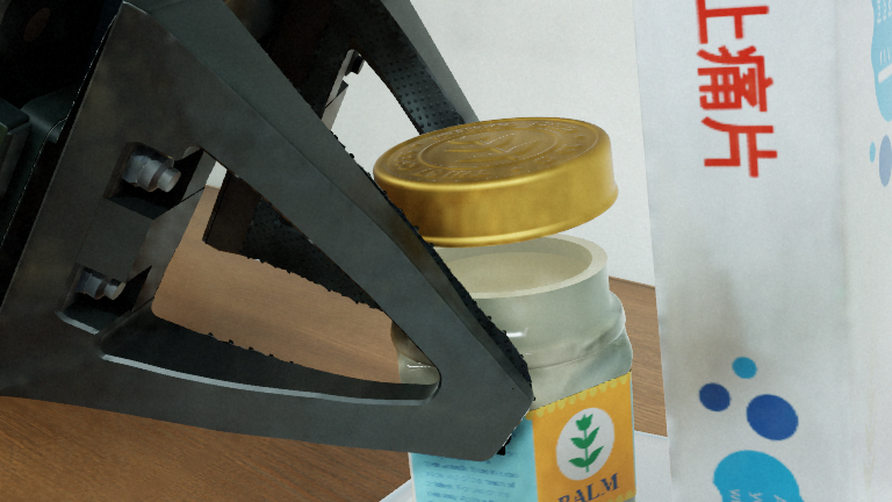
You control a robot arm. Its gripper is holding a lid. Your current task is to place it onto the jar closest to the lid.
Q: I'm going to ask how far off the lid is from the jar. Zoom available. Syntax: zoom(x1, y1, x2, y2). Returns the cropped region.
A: zoom(320, 0, 660, 340)
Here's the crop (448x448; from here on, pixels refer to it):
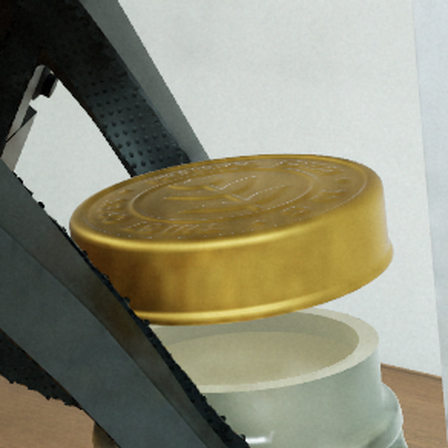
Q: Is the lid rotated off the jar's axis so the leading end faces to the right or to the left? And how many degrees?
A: 3° right
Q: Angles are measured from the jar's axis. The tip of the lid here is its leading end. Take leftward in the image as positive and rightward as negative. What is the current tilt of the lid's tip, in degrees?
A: -3°
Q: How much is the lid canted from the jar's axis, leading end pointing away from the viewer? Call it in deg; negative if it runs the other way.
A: 2
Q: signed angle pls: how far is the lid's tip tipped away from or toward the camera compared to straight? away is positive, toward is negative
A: +2°
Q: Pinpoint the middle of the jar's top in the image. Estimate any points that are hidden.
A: (240, 345)
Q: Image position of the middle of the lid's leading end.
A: (233, 272)
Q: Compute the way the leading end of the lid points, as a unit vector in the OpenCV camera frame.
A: [0.13, 0.93, 0.33]
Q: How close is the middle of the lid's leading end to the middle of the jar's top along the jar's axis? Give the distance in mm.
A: 10 mm
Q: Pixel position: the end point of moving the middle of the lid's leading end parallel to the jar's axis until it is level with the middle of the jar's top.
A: (239, 345)
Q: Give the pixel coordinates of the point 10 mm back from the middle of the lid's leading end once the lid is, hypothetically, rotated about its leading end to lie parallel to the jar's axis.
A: (228, 195)
